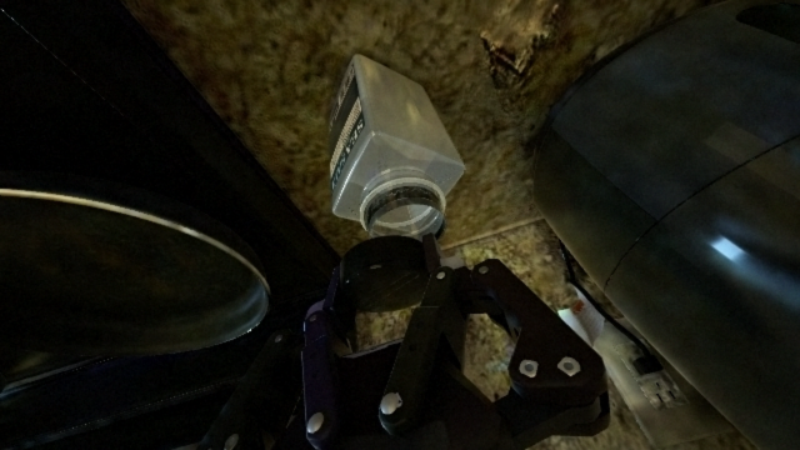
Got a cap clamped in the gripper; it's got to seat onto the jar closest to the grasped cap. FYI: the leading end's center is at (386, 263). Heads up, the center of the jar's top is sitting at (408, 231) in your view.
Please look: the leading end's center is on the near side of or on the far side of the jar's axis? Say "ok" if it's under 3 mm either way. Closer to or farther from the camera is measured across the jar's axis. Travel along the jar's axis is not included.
far side

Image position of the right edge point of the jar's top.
(447, 223)

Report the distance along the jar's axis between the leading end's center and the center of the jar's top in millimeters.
11.7 mm

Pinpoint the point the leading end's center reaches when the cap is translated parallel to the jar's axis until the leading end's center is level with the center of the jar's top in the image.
(383, 247)

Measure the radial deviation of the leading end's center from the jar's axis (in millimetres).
20.1 mm
